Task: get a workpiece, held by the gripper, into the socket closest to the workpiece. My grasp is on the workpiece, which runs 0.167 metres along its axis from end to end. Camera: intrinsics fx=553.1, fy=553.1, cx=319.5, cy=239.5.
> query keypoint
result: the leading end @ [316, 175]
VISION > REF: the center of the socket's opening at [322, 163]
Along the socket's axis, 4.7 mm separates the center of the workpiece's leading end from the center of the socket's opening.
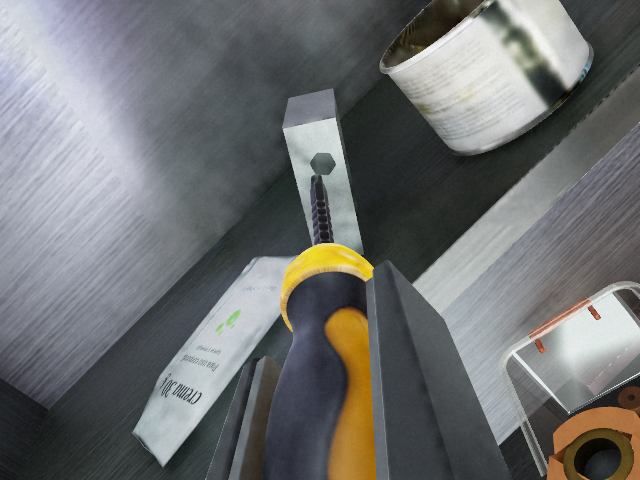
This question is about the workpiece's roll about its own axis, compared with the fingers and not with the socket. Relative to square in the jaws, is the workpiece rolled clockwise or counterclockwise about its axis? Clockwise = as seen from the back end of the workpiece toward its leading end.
Clockwise
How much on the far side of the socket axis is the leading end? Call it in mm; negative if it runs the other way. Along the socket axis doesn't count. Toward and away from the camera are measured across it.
2.8
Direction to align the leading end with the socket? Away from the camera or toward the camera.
Toward
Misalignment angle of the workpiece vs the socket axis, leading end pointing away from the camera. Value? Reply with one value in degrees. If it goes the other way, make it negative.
-3.7
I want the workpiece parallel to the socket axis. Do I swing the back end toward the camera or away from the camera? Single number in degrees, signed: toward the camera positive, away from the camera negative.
3.7
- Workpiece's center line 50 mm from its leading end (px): [324, 245]
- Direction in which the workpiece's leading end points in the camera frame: [-0.05, -0.52, 0.86]
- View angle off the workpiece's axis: 24.6°
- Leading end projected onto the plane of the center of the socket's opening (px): [316, 170]
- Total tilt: 4.8°
